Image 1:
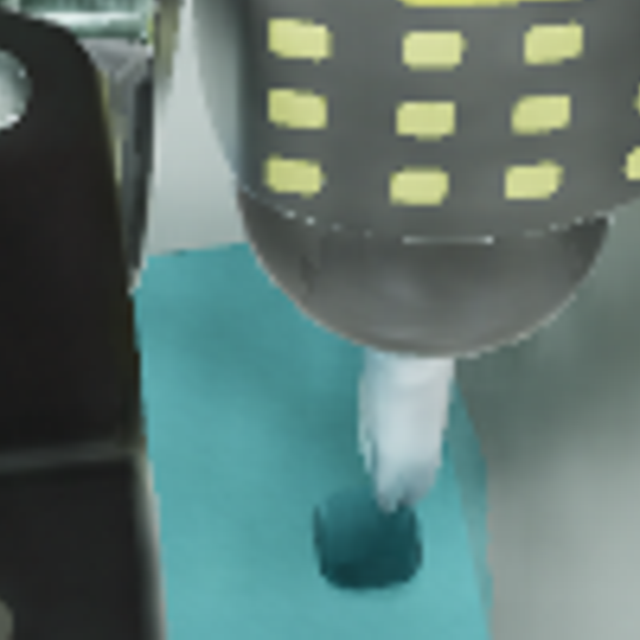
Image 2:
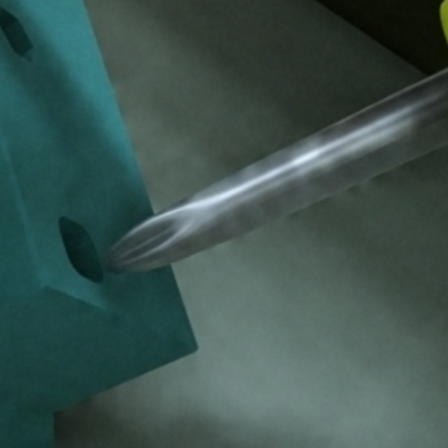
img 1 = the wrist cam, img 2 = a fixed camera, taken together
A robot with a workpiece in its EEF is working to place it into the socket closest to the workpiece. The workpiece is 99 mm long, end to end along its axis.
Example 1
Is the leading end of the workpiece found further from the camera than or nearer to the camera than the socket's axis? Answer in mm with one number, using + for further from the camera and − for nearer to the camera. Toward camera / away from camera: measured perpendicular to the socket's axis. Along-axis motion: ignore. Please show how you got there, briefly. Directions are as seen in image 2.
Image 2: leading end at [109, 264], socket at [80, 249]
Image 1: leading end at [395, 497], socket at [367, 538]
Let g be the gap along the axis, d the offset away from image 2's camera, and s the offset downward in image 2
s ≈ 3.0 mm
In image 2 it looks 1.9 mm out along the axis: 0.93 g + 0.36 d = 1.9
In image 1 it looks 2.7 mm out along the axis: 0.45 g + 0.74 d + 0.5 s = 2.7
Solving: g = 1.9 mm, d = 0.5 mm
Answer: 0.5

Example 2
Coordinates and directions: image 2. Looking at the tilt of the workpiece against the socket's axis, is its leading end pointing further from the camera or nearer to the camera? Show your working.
If it were straight, the workpiece would be seen about 70° from end-on
It's seen about 67° from end-on
Its rear end leans 70 - 67 = 3° nearer to the camera, so its leading end points further from the camera
Answer: further
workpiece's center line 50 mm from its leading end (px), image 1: [429, 107]
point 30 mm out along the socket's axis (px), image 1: [359, 316]
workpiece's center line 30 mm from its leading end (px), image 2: [396, 128]
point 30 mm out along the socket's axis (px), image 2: [357, 100]
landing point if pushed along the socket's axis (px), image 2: [94, 272]
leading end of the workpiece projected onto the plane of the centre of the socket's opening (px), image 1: [395, 509]
